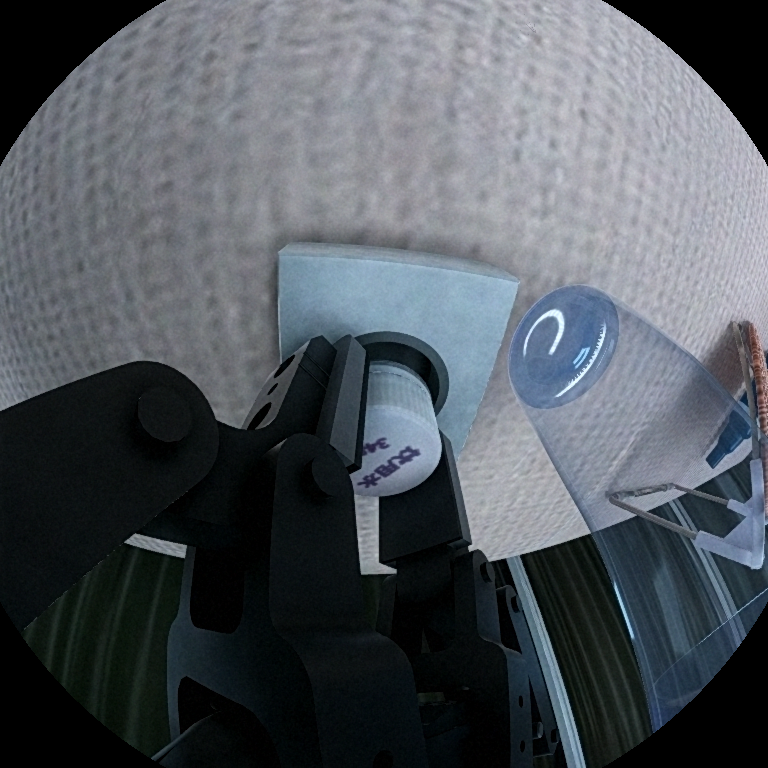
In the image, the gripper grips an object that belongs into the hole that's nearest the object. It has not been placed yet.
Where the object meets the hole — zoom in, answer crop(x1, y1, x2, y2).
crop(260, 300, 510, 550)
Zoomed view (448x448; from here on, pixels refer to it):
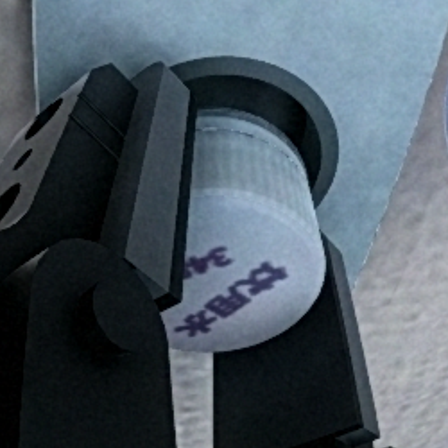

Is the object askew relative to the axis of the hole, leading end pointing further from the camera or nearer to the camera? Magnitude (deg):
further, 2°

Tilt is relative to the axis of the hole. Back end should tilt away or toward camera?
away

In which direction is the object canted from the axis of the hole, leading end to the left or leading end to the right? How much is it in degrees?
right, 3°

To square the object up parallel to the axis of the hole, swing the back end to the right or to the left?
right

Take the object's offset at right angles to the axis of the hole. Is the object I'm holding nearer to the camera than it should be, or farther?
It's farther than it should be.
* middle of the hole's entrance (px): x=219, y=169
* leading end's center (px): x=207, y=195
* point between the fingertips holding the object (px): x=205, y=220
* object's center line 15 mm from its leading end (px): x=210, y=264
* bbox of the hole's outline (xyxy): [113, 75, 321, 244]
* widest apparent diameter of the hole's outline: 209 px
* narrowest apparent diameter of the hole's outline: 168 px
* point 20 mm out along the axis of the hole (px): x=233, y=261
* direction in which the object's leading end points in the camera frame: [-0.05, -0.54, 0.84]
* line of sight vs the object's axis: 38°
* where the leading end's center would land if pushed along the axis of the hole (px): x=205, y=180
